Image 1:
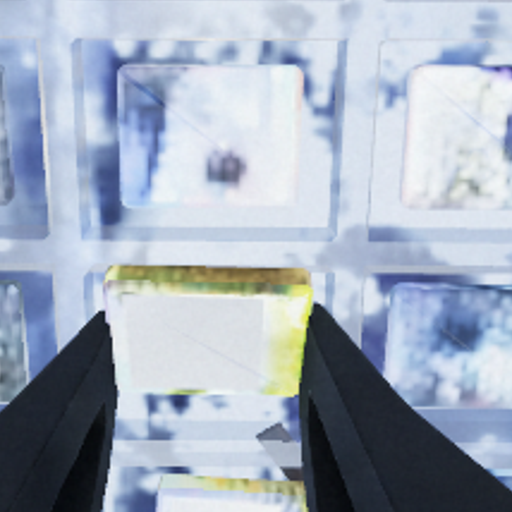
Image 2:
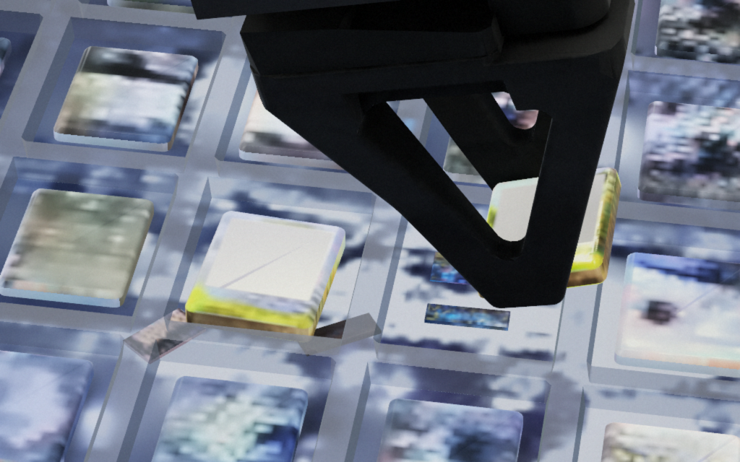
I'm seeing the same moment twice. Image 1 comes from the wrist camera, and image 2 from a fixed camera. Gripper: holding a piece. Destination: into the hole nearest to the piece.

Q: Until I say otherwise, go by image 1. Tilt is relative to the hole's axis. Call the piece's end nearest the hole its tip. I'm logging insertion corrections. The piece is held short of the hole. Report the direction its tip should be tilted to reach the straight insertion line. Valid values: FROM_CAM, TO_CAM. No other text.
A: FROM_CAM
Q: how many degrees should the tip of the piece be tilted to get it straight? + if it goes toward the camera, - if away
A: -18°
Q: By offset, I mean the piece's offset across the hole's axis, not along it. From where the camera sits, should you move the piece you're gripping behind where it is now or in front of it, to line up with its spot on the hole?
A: Behind
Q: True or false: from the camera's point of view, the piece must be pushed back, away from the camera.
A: True
